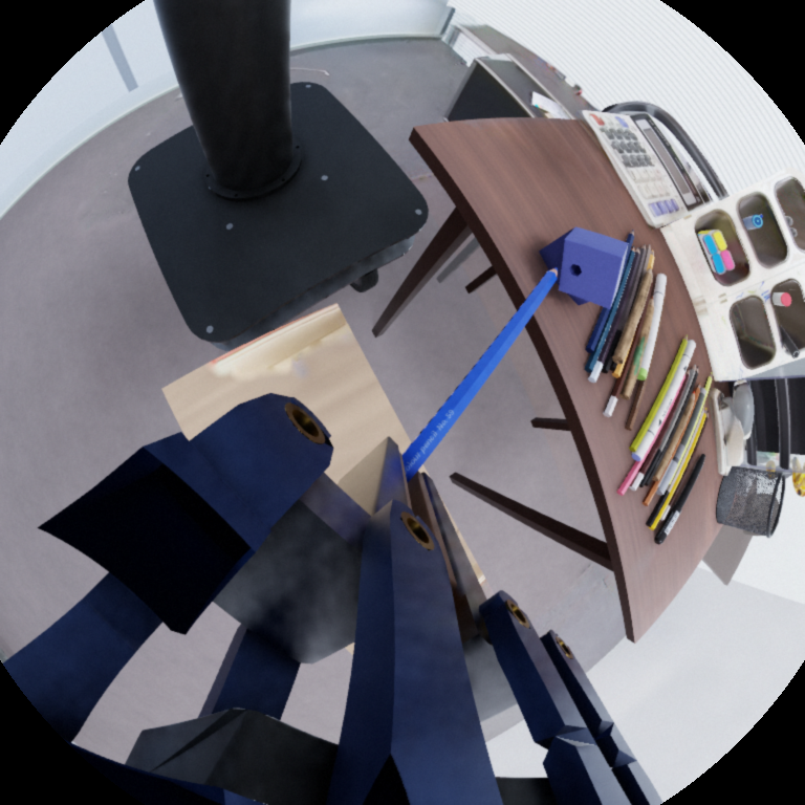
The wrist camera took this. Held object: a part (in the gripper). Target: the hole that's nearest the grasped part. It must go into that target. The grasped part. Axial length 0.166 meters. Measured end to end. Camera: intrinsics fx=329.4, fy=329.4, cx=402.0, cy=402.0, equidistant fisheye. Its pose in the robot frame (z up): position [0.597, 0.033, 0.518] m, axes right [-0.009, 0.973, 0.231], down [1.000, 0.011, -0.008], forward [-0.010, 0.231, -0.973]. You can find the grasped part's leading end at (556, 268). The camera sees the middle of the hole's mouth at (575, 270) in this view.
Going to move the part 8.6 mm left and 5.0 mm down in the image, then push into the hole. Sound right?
Not yet. That move goes the wrong way. Tilt the part's back end 2° left, pivoting on its leading end. Move the part 8.6 mm right and 5.0 mm down in the image. Then push it straight in.
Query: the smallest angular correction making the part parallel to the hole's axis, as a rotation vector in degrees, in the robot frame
[2, 2, -1]
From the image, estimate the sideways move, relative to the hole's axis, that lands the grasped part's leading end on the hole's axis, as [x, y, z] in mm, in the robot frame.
[7.2, 6.9, 0.1]
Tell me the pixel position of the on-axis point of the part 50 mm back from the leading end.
(527, 309)
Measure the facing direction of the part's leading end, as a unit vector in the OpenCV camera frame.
[0.60, -0.66, 0.45]
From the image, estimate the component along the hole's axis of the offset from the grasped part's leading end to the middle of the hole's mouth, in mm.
18.3 mm
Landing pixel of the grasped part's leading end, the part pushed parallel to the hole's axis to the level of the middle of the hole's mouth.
(565, 257)
